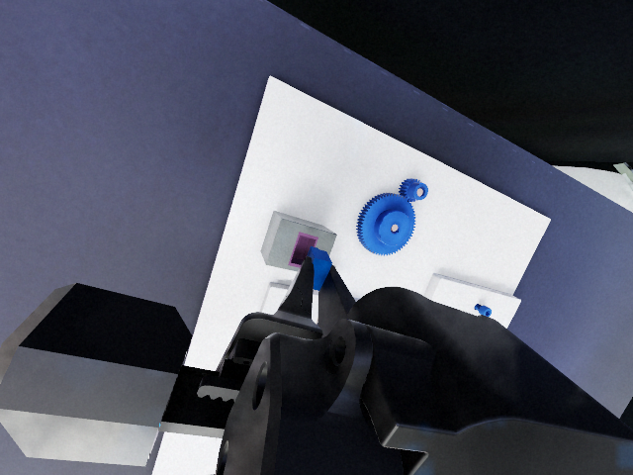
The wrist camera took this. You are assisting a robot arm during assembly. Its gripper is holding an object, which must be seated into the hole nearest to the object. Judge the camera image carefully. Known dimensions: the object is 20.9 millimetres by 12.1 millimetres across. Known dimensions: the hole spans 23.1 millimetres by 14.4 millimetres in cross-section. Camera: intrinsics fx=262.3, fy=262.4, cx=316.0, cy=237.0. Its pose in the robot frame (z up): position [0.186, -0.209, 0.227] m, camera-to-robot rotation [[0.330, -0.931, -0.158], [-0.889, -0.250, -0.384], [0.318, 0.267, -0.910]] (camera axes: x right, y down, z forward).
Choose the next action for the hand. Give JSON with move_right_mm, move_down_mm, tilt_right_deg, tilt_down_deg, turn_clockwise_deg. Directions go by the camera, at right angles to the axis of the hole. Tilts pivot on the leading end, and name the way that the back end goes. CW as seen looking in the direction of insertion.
{"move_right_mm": -0.3, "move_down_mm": 1.9, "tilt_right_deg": 9, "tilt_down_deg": -4, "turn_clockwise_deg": 2}
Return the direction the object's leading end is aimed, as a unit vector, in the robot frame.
[0.13, -0.12, -0.98]
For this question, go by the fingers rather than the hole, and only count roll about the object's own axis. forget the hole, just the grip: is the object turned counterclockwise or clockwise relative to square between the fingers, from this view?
counterclockwise
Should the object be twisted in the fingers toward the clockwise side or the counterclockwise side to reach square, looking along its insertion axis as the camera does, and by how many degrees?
the clockwise side, 5 degrees
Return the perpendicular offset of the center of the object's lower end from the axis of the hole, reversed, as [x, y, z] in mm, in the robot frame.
[-1.8, -0.3, 0.0]
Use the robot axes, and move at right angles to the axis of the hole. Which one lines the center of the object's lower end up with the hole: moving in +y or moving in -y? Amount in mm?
-y, 0.3 mm
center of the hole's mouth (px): (303, 251)
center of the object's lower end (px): (311, 257)
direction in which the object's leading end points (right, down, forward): [-0.16, -0.35, 0.92]
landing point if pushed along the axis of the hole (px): (303, 248)
